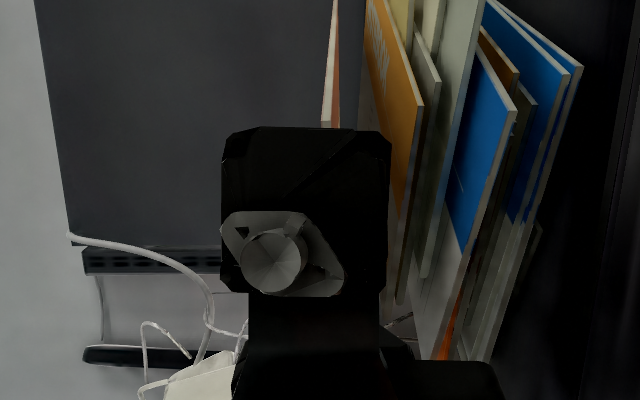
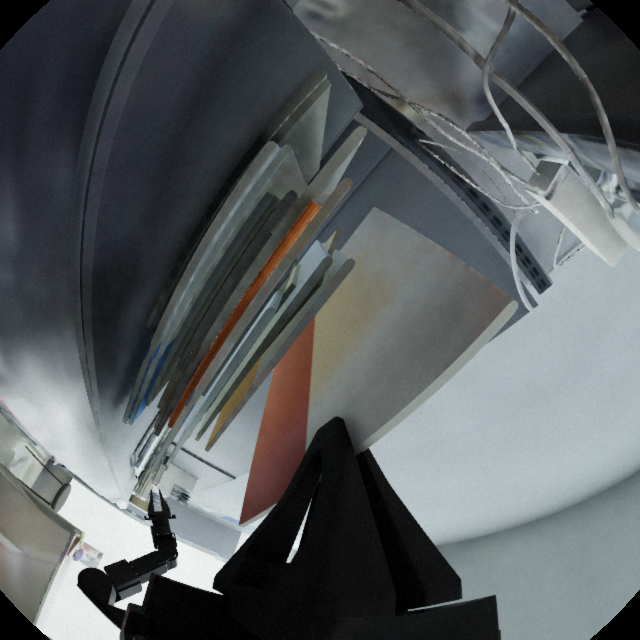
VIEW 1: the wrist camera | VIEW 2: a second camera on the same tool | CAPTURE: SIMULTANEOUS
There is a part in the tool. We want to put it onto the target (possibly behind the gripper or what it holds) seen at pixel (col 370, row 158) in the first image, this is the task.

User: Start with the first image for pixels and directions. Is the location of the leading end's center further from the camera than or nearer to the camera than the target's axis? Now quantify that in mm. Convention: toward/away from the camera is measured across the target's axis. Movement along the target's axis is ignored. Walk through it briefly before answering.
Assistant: The first image: leading end at [338, 179], target at [370, 158]
The second image: leading end at [326, 319], target at [304, 290]
Let g be the gap along the axis, d the offset away from the first image's camera, and s the offset downward in the first image
s ≈ 12.9 mm
In the first image it looks 20.1 mm out along the axis: 0.99 g + 0.12 d = 20.1
In the second image it looks 7.3 mm across the axis (down is positive): -0.73 d - 0.68 s = 7.3
Solving: g = 23.0 mm, d = -22.0 mm
Answer: Nearer, 22.0 mm

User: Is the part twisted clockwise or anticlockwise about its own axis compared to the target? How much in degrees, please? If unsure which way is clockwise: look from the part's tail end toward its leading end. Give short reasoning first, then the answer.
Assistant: Across its leading end, its midline runs from [335, 34] to [339, 286]
Matched to the target, that would run from [335, 44] to [340, 271]
So it's rolled about 10° anticlockwise
Answer: Anticlockwise, 10 degrees

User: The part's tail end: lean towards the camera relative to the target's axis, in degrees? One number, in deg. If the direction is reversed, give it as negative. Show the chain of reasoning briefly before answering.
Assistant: If it were straight, the part would be seen about 87° from end-on
It's seen about 91° from end-on
Its tail end leans 91 - 87 = 4° further from the camera, so its leading end points nearer to the camera
Answer: -4
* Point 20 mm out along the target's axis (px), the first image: [340, 158]
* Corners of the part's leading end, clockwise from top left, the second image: [374, 206], [513, 298], [238, 525], [285, 324]
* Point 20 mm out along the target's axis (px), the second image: [324, 305]
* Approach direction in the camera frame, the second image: [-0.80, -0.56, -0.21]
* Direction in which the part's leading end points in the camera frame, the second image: [-0.82, -0.52, -0.25]
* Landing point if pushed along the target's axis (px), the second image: [301, 301]
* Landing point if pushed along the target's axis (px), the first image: [375, 178]

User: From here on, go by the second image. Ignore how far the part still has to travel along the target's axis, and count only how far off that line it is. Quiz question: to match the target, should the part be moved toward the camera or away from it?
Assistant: Away from it
